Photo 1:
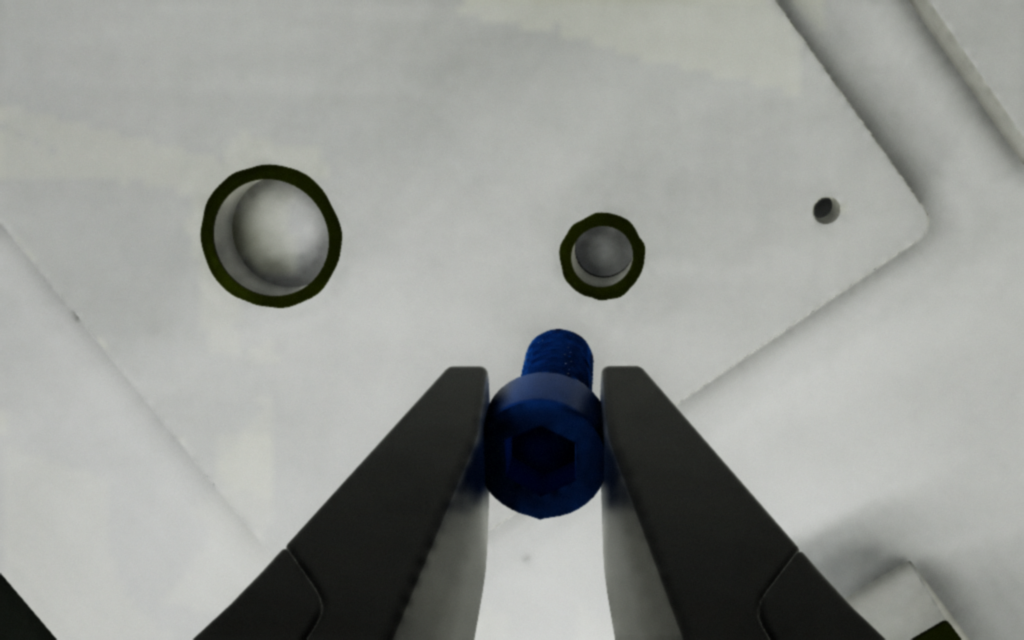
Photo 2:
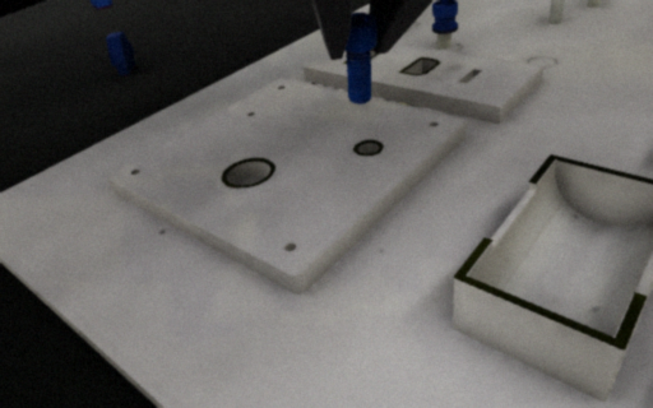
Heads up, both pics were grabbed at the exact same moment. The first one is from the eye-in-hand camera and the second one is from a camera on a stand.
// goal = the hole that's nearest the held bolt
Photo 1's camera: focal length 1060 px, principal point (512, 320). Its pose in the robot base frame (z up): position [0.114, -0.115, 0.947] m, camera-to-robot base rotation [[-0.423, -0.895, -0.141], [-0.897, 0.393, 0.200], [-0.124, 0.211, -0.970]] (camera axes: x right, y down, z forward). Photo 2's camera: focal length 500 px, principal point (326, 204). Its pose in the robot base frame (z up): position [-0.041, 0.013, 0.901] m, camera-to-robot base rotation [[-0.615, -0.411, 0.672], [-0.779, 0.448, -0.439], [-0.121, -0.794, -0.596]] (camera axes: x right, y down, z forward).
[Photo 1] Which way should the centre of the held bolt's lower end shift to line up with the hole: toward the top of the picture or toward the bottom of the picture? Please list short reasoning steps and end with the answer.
Leading end at (559, 359), hole at (601, 257)
Gap along the axis ≈ 26.5 mm
Pushed straight in, it lands at (574, 314)
Its miss has a component of 58.0 px toward the bottom of the picture
Scale that way ≈ 6.78 px/mm
Offset = 58.0 / 6.78 = 8.6 mm
So: up
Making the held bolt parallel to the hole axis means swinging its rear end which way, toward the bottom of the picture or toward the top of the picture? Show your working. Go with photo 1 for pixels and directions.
Leading end at (559, 359)
20 mm back along its center line: (547, 426)
If it were straight, that would be at (544, 406)
The difference has a component of 19.8 px toward the bottom of the picture
At about 9.22 px/mm, that's 19.8 / 9.22 = 2.1 mm
Its rear end leans asin(2.1 / 20) = 6° that way, so its leading end points toward the top of the picture
So: up
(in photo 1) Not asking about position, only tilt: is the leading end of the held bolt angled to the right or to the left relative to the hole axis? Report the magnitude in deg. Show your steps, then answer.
Leading end at (559, 359)
20 mm back along its center line: (547, 426)
If it were straight, that would be at (544, 406)
The difference has a component of 3.5 px to the right
At about 9.6 px/mm, that's 3.5 / 9.6 = 0.4 mm
Its rear end leans asin(0.4 / 20) = 1° that way, so its leading end points to the left
So: left, 1°
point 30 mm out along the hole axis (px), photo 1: (591, 296)
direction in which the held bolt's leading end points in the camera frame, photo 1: [0.10, -0.32, 0.94]
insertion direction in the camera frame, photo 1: [0.12, -0.21, 0.97]
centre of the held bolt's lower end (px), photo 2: (359, 98)
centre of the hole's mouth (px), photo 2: (368, 147)
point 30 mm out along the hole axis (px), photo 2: (362, 78)
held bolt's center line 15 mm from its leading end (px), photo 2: (358, 59)
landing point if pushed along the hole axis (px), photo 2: (365, 160)
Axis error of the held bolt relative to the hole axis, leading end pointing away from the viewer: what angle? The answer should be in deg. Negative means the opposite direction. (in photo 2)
6
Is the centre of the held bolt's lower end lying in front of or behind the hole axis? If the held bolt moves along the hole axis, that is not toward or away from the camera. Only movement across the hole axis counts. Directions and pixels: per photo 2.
in front
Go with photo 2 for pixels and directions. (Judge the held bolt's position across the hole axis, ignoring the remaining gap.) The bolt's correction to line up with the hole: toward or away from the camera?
Away
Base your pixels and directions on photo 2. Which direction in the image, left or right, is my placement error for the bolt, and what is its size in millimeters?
Left, 1.7 mm
